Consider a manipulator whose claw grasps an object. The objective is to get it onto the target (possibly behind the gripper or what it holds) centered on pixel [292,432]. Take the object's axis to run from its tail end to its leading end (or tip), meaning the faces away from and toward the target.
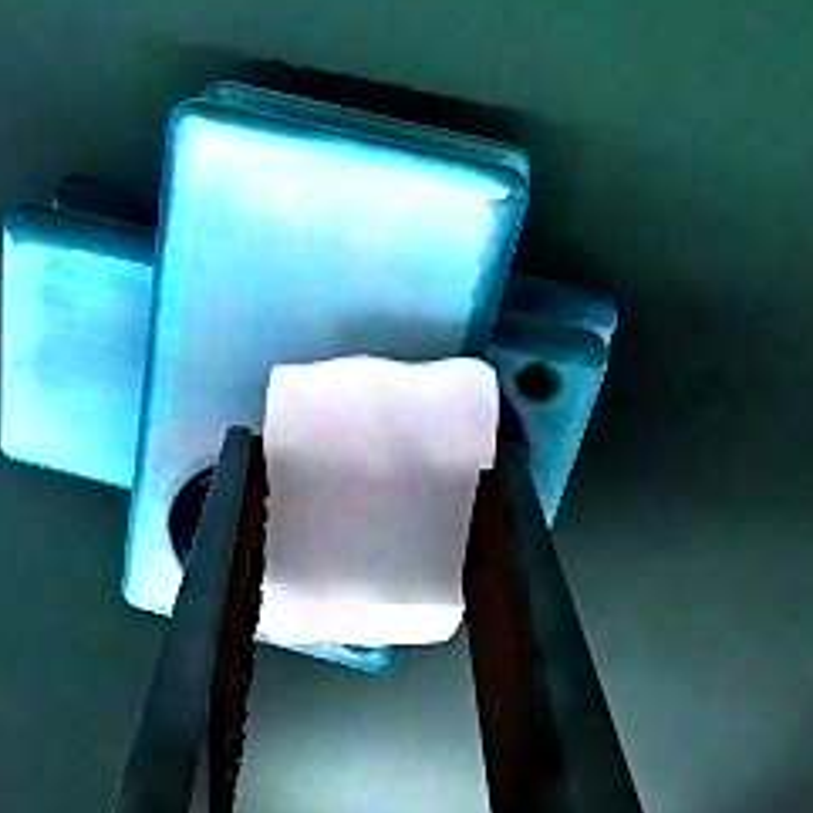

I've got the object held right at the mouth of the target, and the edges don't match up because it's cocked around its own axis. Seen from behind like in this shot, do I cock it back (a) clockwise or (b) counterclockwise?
a

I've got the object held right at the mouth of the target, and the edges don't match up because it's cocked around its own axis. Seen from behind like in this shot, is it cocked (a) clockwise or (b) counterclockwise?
b

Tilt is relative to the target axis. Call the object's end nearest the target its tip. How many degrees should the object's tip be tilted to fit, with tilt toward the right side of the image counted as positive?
9°

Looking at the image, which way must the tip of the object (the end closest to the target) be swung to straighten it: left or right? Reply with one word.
right

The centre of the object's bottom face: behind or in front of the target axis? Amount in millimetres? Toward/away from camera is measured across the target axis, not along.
Behind, 0.5 mm

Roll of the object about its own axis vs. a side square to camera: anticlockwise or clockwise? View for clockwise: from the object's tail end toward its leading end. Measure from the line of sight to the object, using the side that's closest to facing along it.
Clockwise
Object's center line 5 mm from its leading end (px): (373, 527)
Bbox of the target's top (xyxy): [121, 113, 525, 681]
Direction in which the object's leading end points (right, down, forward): [0.04, -0.49, 0.87]
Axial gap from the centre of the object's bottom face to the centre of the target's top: 11.0 mm
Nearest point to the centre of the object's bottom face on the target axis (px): (278, 473)
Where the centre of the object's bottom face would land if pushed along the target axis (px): (381, 460)
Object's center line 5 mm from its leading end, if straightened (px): (368, 525)
